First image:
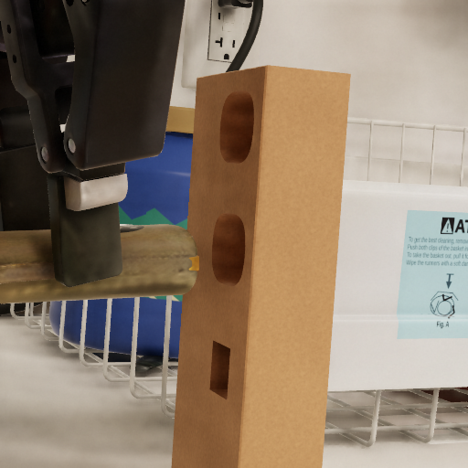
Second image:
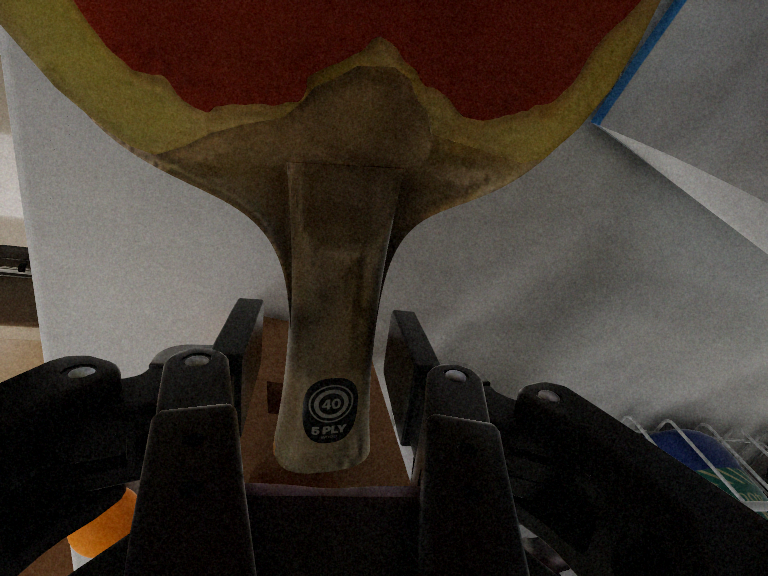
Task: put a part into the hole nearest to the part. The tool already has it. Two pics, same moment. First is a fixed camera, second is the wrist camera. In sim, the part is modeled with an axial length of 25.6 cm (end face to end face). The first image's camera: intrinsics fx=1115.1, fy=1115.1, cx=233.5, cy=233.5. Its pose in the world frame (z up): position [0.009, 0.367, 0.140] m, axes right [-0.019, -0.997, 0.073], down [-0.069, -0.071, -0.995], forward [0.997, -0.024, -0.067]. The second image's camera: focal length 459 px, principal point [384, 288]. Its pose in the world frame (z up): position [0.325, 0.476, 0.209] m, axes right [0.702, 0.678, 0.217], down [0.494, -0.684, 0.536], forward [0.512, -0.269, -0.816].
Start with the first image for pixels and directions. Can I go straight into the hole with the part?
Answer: Not yet. Tilt the part's tail end 4.0° toward the top of the picture and 15.0° further from the camera, pivoting on its leading end. Shift the part 5 mm toward the top of the picture and 4 mm nearer to the camera. Then push it straight in.

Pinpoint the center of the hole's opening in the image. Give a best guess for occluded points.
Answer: [227, 249]

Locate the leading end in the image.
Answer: [174, 259]

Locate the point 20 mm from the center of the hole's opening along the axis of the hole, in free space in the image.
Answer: [177, 247]

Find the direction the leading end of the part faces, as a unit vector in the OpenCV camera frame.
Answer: [0.81, -0.03, 0.59]

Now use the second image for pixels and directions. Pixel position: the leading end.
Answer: [321, 445]

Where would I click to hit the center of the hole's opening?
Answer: [296, 491]

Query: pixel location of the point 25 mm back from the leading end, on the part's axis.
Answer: [328, 392]

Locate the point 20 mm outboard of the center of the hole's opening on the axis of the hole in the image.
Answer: [315, 455]

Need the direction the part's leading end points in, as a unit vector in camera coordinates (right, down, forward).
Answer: [-0.15, 0.87, 0.48]

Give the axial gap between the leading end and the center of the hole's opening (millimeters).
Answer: 20 mm

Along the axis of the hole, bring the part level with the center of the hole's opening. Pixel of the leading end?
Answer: [303, 480]

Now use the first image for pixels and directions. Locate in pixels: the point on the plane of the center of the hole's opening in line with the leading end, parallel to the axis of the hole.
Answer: [224, 261]
